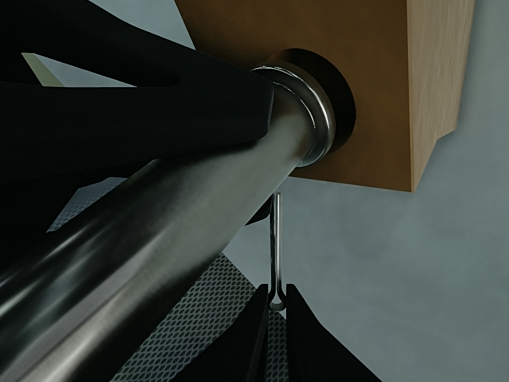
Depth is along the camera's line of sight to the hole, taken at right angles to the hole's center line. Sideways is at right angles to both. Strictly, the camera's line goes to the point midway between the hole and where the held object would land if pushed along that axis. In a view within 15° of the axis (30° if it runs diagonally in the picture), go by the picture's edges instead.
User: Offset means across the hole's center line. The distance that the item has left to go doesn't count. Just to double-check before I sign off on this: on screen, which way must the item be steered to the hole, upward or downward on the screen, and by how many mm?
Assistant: Downward, 1.2 mm
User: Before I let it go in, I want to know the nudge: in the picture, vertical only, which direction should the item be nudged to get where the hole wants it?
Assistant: Down
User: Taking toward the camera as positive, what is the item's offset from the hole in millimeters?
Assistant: 2.3 mm
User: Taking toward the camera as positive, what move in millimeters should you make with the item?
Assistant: -2.3 mm
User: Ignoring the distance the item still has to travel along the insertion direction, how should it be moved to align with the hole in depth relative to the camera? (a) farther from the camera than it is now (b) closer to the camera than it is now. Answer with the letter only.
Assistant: a
